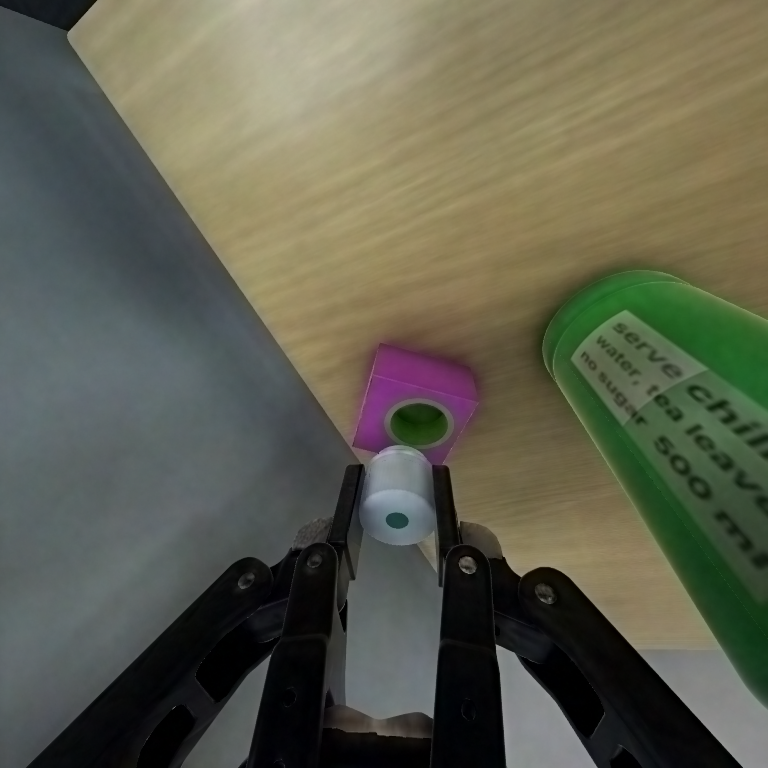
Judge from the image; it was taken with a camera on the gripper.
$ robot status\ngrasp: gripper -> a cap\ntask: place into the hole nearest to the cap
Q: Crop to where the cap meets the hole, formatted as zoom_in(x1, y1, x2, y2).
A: zoom_in(290, 320, 530, 560)
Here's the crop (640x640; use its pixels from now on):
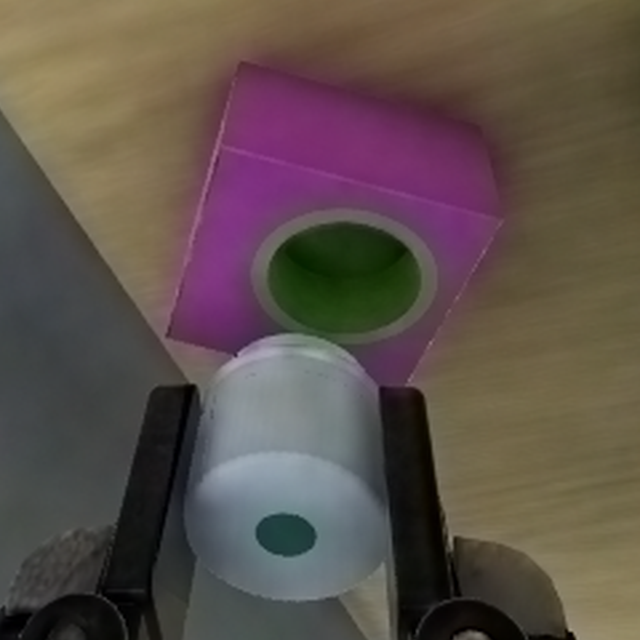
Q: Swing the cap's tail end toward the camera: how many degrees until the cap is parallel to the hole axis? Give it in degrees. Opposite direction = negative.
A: -10
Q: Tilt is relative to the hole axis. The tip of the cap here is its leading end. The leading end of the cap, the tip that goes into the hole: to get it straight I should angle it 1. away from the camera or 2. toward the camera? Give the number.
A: 2
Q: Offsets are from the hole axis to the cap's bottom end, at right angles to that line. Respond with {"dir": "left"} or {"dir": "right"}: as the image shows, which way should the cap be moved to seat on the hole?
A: {"dir": "right"}
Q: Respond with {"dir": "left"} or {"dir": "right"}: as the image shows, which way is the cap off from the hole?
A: {"dir": "left"}
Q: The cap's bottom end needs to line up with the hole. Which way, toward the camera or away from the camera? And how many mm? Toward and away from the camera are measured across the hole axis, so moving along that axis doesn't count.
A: 4 mm away
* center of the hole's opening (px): [343, 281]
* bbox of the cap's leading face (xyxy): [222, 333, 371, 448]
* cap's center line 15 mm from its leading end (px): [291, 460]
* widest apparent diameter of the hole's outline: 154 px
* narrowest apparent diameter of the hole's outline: 112 px
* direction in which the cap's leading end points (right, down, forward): [0.10, -0.45, 0.89]
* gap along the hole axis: 32 mm
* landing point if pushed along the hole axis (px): [304, 264]
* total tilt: 10 deg
